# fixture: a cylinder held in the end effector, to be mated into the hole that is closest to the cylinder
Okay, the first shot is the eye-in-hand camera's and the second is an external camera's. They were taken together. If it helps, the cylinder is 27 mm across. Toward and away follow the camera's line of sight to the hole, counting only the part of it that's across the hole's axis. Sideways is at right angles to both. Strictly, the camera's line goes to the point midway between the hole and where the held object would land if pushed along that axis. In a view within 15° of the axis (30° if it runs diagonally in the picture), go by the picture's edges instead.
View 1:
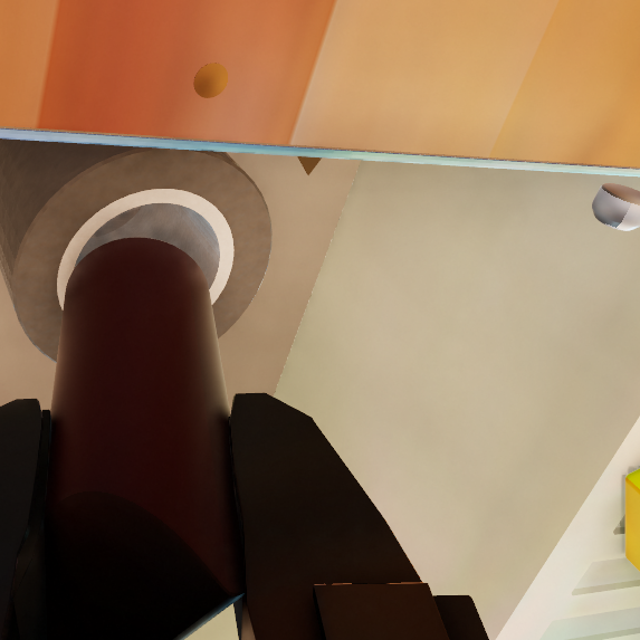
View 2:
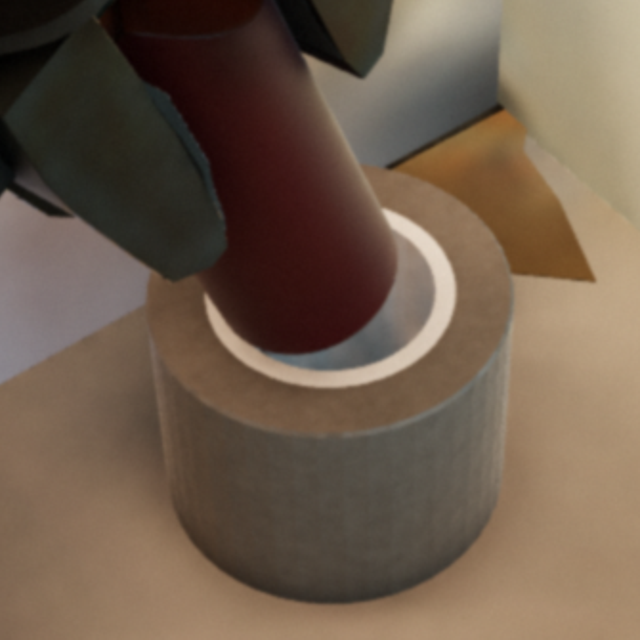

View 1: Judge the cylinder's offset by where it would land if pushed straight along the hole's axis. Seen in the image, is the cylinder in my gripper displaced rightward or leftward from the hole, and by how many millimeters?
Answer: Leftward, 4.4 mm
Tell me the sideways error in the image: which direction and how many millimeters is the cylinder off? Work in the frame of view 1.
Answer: Left, 4.4 mm
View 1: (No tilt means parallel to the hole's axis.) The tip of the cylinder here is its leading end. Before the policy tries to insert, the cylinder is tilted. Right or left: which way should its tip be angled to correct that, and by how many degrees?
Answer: Left, 14 degrees
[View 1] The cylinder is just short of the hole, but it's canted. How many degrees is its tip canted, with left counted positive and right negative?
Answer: -14°
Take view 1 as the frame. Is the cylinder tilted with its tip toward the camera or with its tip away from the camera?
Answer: It's tilted 13° with its tip away from the camera.
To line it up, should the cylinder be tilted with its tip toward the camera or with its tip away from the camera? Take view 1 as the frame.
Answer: Tilt it 13° with its tip toward the camera.
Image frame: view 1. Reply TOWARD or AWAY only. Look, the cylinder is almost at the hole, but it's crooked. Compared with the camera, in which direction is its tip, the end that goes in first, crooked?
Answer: AWAY
